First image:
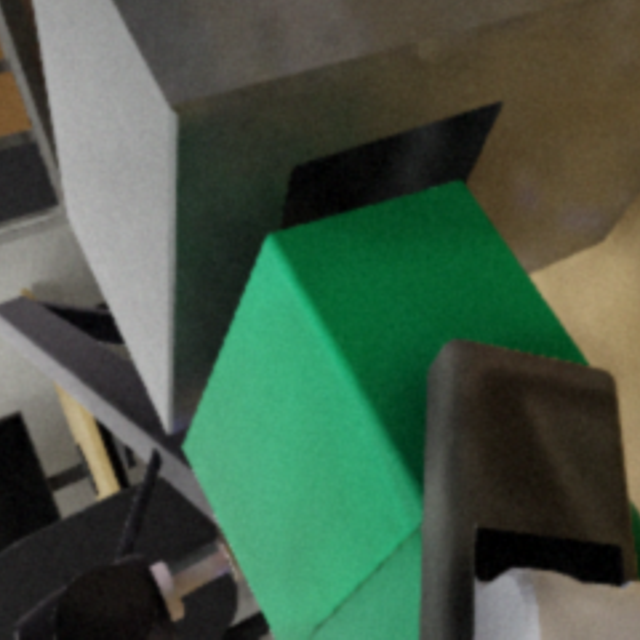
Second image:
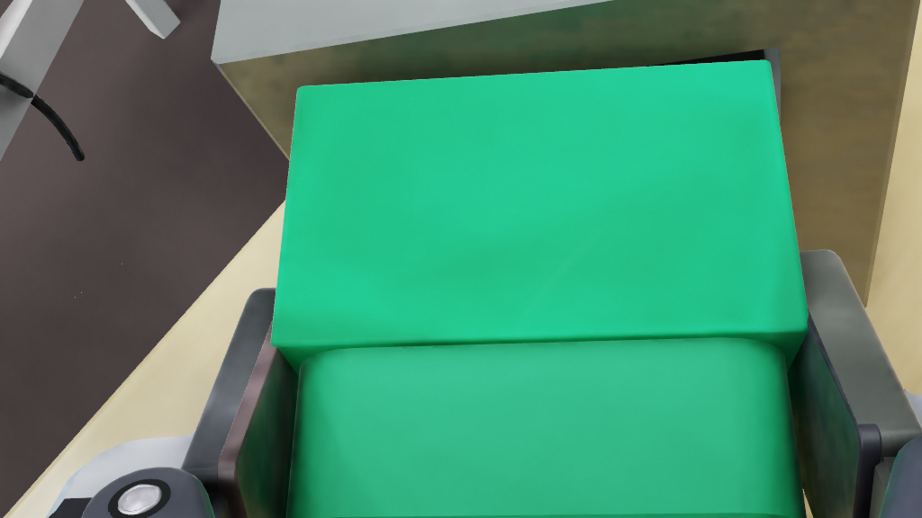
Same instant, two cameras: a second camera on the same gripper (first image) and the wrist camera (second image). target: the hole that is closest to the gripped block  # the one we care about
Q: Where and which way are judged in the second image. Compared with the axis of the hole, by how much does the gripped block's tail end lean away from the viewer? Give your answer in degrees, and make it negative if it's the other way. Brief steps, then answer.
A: Leading end at (533, 137)
50 mm back along its center line: (540, 476)
If it were straight, that would be at (535, 475)
The difference has a component of 1.6 px away from the viewer
At about 2.21 px/mm, that's 1.6 / 2.21 = 0.7 mm
Its tail end leans asin(0.7 / 50) = 1° that way, so its leading end points toward the viewer
So: 1

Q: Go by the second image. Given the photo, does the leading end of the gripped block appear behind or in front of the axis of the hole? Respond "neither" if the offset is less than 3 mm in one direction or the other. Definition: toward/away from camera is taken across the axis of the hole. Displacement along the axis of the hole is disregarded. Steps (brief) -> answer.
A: The second image: leading end at (533, 137), hole at (567, 142)
The first image: leading end at (310, 325), hole at (363, 253)
Let g be the gap along the axis, d the offset away from the second image's camera, and s the offset to the right in the second image
s ≈ -5.2 mm
In the second image it looks -1.0 mm out along the axis: 0.83 g + 0.56 d + 0.01 s = -1.0
In the first image it looks -12.6 mm across the axis (right is positive): 0.83 d + 0.56 s = -12.6
Solving: g = 6.7 mm, d = -11.7 mm
So: in front

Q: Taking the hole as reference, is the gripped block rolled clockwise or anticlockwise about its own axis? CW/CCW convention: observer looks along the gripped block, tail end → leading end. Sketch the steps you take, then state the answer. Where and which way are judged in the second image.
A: Across its leading end, its midline runs from (322, 148) to (754, 126)
Matched to the hole, that would run from (332, 165) to (756, 106)
So it's rolled about 9° clockwise
So: clockwise

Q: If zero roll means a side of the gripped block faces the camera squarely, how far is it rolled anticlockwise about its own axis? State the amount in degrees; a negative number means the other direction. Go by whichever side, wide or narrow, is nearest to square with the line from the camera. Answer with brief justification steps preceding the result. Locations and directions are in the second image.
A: Across its leading end, its midline runs from (322, 148) to (754, 126)
Square to the camera, that would run from (320, 143) to (753, 130)
So it's rolled about 2° anticlockwise
So: 2

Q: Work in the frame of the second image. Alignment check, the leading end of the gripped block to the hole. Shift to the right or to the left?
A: right

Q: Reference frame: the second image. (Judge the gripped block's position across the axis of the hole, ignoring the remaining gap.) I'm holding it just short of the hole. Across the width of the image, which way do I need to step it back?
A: To the right.

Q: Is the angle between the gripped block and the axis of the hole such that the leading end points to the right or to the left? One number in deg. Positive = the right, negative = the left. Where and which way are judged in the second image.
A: -1

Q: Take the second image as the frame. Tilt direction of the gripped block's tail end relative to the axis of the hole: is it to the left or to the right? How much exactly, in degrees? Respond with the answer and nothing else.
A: right, 1°
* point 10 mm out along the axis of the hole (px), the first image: (393, 303)
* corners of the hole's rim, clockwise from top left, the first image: (292, 166), (505, 99), (408, 306), (252, 374)
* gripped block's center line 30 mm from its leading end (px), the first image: (408, 496)
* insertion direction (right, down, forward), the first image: [-0.52, -0.78, 0.34]
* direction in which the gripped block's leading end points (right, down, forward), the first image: [-0.54, -0.77, 0.34]
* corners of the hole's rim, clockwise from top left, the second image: (338, 110), (780, 46), (780, 172), (406, 215)
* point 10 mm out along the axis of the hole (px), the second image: (568, 197)
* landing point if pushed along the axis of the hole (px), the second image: (533, 99)
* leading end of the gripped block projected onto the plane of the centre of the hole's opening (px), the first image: (290, 289)
